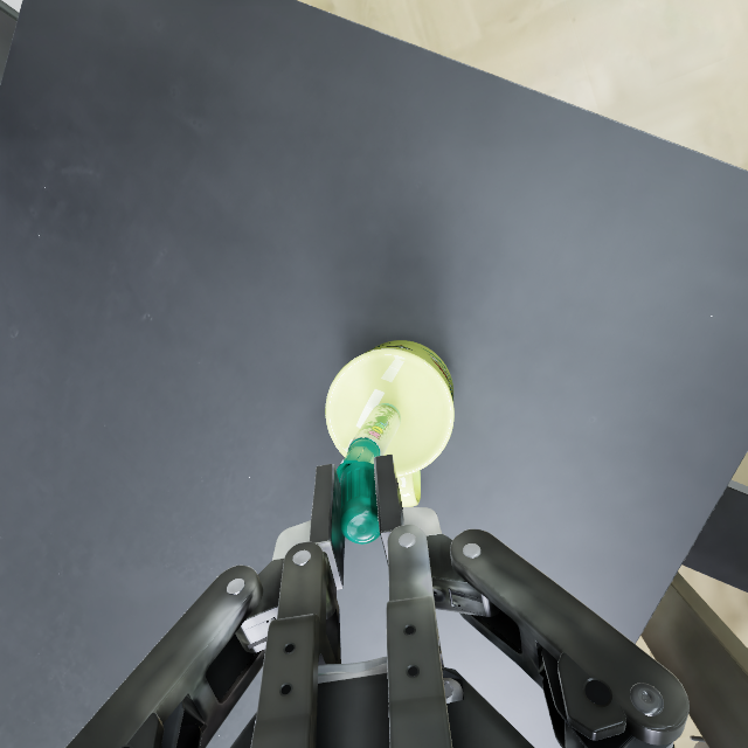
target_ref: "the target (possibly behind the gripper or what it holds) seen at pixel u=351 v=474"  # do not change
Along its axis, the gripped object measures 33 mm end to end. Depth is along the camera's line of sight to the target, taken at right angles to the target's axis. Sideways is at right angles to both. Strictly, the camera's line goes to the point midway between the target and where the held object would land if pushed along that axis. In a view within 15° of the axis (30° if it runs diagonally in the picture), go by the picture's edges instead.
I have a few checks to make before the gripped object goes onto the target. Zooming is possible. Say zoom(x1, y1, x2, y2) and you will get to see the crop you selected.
zoom(290, 410, 410, 530)
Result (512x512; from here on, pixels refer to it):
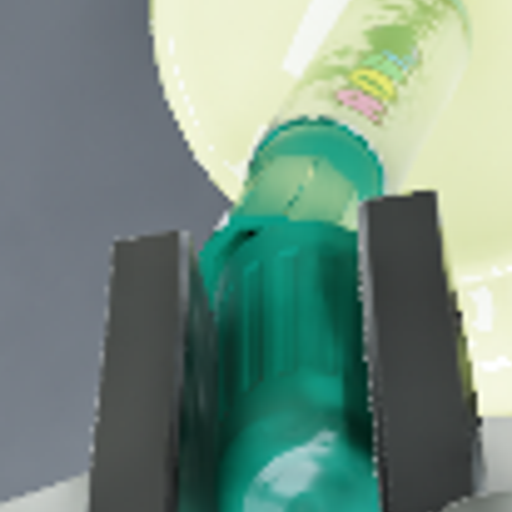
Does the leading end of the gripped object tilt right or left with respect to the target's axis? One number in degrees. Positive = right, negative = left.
-13
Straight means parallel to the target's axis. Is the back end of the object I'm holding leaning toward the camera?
No.
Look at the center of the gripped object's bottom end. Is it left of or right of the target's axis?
right
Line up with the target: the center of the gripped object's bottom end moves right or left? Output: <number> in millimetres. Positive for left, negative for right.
5.0
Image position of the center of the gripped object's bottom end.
[308, 302]
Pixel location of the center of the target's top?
[262, 276]
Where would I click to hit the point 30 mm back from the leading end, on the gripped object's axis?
[308, 485]
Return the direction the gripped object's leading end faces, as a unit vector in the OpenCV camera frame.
[-0.02, -0.27, 0.96]
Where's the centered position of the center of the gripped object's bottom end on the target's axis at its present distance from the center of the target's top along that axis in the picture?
[249, 298]
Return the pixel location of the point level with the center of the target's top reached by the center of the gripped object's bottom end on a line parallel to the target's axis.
[319, 279]
